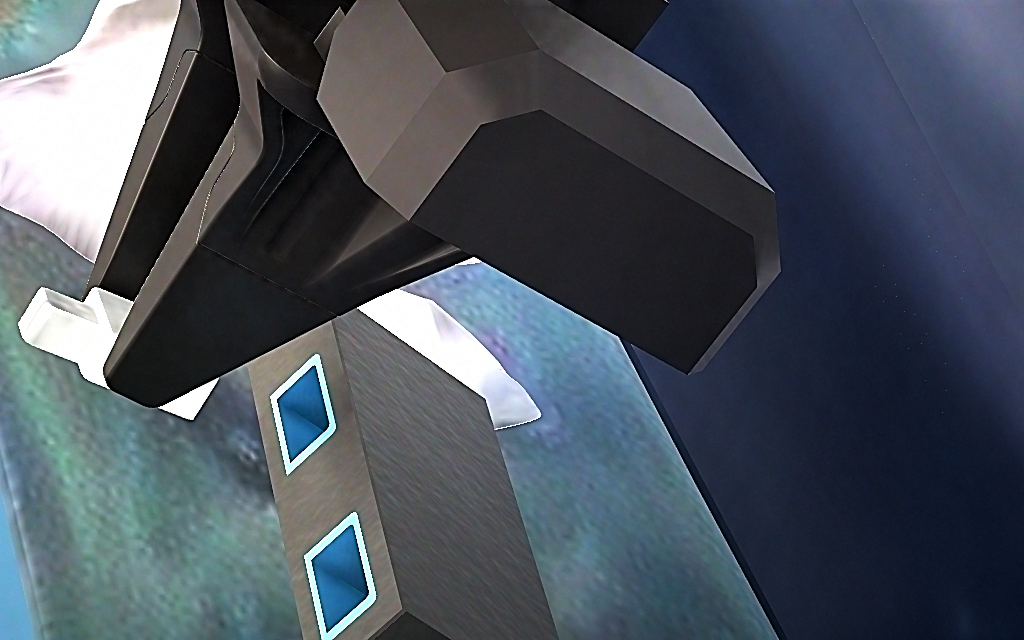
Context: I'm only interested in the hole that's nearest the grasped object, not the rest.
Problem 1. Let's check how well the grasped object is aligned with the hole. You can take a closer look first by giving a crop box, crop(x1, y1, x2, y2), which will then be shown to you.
crop(0, 170, 410, 580)
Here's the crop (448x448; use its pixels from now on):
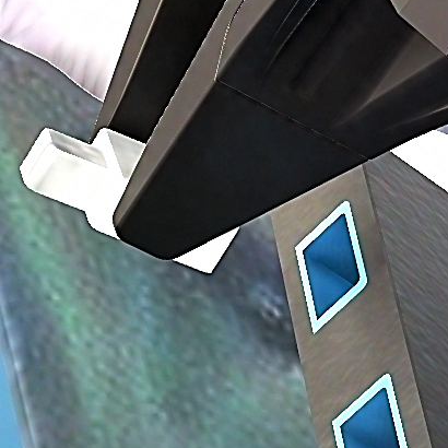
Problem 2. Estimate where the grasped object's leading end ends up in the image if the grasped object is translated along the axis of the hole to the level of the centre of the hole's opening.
[320, 292]
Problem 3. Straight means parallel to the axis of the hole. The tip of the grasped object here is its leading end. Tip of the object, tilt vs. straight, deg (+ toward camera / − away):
2°
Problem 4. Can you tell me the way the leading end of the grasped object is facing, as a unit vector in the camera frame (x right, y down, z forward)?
[0.79, 0.35, 0.50]
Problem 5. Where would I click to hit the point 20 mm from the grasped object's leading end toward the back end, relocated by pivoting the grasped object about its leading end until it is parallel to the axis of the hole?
[119, 158]
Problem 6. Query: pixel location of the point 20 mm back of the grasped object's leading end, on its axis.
[105, 178]
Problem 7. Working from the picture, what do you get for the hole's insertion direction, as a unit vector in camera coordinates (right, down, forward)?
[0.68, 0.50, 0.53]
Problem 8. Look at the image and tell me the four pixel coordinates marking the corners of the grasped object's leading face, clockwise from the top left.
[220, 172], [243, 229], [213, 275], [191, 217]
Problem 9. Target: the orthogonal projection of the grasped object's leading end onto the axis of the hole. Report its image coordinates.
[227, 195]
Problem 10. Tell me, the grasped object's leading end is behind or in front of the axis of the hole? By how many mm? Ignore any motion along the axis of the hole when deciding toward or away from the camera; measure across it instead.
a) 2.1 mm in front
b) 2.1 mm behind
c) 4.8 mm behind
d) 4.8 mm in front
a
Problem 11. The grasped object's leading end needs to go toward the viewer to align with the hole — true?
No
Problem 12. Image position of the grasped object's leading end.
[217, 223]
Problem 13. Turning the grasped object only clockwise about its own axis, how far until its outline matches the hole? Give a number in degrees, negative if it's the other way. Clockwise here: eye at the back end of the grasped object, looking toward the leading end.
7
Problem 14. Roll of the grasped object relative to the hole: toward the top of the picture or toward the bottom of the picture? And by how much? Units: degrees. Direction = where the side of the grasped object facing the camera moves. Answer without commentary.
7 degrees up
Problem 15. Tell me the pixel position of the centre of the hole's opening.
[330, 265]
